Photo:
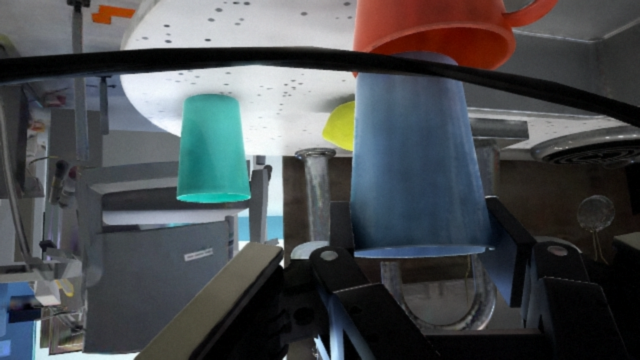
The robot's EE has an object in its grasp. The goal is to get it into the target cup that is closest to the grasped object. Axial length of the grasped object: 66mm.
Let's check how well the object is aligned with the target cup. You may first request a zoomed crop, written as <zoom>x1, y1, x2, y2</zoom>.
<zoom>250, 0, 570, 320</zoom>
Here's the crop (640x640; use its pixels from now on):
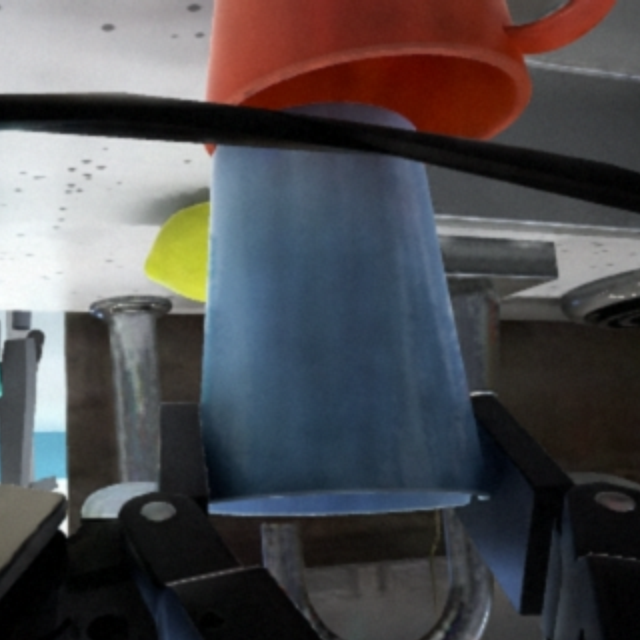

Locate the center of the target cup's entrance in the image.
(361, 127)

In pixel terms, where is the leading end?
(313, 150)

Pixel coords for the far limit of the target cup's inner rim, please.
(362, 176)

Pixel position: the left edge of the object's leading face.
(212, 163)

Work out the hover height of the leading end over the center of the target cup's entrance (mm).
2.9

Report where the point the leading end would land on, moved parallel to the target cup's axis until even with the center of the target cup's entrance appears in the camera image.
(312, 135)

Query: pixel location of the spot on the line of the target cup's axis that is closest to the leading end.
(362, 142)

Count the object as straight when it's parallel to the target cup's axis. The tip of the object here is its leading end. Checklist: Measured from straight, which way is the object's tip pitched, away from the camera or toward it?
The tip is pitched 4° away from the camera.

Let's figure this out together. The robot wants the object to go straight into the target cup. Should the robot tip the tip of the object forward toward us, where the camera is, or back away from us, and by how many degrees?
Forward toward us, 4 degrees.

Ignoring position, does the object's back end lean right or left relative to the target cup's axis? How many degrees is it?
1 degree left

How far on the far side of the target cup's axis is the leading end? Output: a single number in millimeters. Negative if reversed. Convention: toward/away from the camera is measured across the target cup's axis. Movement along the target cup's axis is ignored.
0.3

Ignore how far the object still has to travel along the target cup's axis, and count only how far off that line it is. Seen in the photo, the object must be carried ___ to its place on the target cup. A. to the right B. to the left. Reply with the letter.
A
